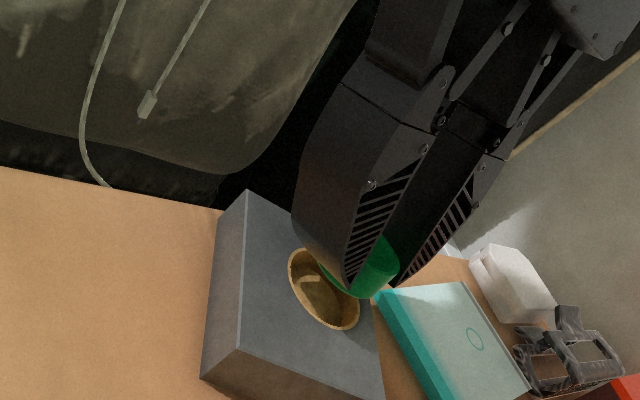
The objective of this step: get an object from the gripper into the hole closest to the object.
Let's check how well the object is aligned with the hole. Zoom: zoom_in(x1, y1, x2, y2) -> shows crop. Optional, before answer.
zoom_in(250, 190, 420, 360)
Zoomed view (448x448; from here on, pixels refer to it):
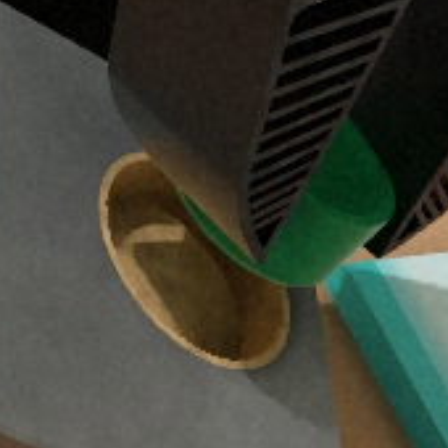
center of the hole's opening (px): (197,256)
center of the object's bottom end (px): (247,208)
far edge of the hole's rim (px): (244,217)
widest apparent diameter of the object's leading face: 210 px
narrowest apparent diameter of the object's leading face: 99 px
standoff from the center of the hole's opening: 5 mm
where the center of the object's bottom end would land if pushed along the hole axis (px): (225,225)
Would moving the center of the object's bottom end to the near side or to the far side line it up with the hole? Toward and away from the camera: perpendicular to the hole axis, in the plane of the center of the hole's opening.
near side
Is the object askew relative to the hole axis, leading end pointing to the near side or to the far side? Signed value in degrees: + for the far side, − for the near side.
-3
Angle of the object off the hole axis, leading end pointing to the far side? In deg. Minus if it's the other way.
-3
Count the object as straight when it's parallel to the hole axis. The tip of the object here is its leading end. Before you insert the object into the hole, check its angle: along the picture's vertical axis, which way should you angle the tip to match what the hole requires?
Up
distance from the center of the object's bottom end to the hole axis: 11 mm
